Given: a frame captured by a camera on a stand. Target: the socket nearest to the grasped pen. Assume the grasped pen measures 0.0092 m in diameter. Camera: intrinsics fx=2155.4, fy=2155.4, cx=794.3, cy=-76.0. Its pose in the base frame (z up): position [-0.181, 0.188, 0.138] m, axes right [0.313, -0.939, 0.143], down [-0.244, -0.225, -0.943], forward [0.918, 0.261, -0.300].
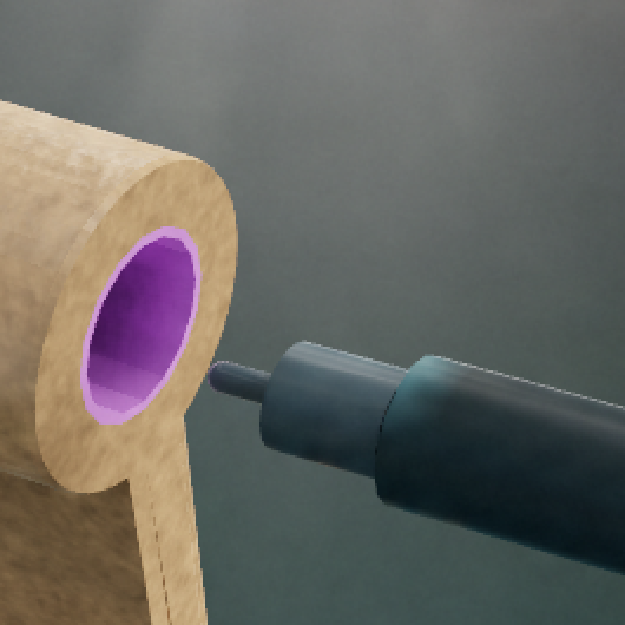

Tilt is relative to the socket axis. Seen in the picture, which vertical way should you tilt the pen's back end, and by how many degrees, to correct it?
Down, 2°

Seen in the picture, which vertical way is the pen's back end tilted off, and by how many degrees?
Up, 2°

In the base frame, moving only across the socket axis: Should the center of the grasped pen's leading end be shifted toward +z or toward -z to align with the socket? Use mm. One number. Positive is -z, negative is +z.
0

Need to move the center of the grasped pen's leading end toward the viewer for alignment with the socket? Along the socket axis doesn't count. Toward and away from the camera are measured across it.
no

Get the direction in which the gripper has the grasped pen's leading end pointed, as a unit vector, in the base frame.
[-0.01, 1.00, -0.03]

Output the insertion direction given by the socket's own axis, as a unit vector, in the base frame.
[0.00, 1.00, 0.00]

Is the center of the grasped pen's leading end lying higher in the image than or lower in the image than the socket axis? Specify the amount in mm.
lower, 2 mm

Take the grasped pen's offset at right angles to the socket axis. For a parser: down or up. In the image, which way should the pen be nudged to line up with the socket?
up

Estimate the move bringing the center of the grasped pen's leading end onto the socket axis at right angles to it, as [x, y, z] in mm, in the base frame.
[2.1, 0.0, 0.5]

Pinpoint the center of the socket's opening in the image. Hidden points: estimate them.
(143, 325)

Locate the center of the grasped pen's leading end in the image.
(209, 373)

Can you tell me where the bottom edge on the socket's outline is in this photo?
(108, 414)

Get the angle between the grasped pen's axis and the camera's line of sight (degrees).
63°

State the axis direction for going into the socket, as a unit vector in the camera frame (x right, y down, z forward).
[-0.94, -0.22, 0.26]

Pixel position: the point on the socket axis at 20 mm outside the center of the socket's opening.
(422, 413)

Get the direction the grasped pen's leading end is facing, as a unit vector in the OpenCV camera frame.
[-0.95, -0.19, 0.26]

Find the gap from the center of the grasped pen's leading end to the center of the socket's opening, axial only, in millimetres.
6 mm

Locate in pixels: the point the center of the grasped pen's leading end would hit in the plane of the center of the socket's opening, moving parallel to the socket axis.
(123, 345)

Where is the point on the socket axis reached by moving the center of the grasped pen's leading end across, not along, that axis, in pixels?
(228, 352)
